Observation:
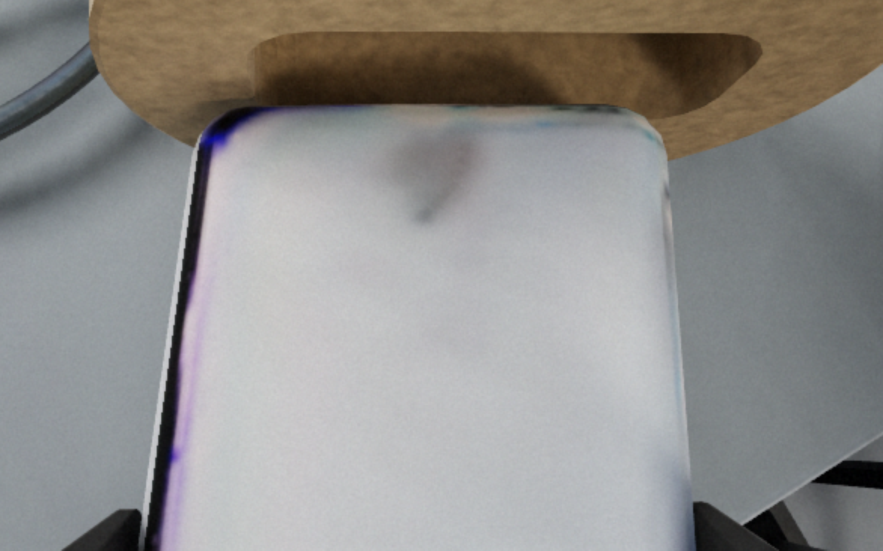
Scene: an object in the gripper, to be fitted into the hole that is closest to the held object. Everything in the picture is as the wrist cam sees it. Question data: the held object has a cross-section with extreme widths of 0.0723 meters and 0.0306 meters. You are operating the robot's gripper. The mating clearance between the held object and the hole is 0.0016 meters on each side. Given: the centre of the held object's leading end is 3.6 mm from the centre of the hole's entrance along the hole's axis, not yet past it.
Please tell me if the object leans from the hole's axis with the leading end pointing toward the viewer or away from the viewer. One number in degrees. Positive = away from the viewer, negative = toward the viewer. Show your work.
If it were straight, the object would be seen about 70° from end-on
It's seen about 62° from end-on
Its rear end leans 70 - 62 = 8° toward the viewer, so its leading end points away from the viewer
So: +8

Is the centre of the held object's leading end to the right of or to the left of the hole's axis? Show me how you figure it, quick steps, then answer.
Leading end at [429, 129], hole at [499, 82]
Gap along the axis ≈ 3.6 mm
Pushed straight in, it lands at [428, 108]
Its miss has a component of 72.7 px to the left
Scale that way ≈ 6.31 px/mm
Offset = 72.7 / 6.31 = 11.5 mm
So: Left

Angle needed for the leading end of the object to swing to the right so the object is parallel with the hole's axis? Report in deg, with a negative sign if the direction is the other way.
-4

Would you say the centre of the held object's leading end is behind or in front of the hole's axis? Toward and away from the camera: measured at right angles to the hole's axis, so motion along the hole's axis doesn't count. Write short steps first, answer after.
Leading end at [429, 129], hole at [499, 82]
Gap along the axis ≈ 3.6 mm
Pushed straight in, it lands at [428, 108]
Its miss has a component of 20.3 px away from the viewer
Scale that way ≈ 2.45 px/mm
Offset = 20.3 / 2.45 = 8.3 mm
So: Behind

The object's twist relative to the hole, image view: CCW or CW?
CCW

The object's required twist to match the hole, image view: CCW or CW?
CW

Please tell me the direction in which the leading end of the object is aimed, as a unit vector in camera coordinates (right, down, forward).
[0.04, -0.94, 0.34]
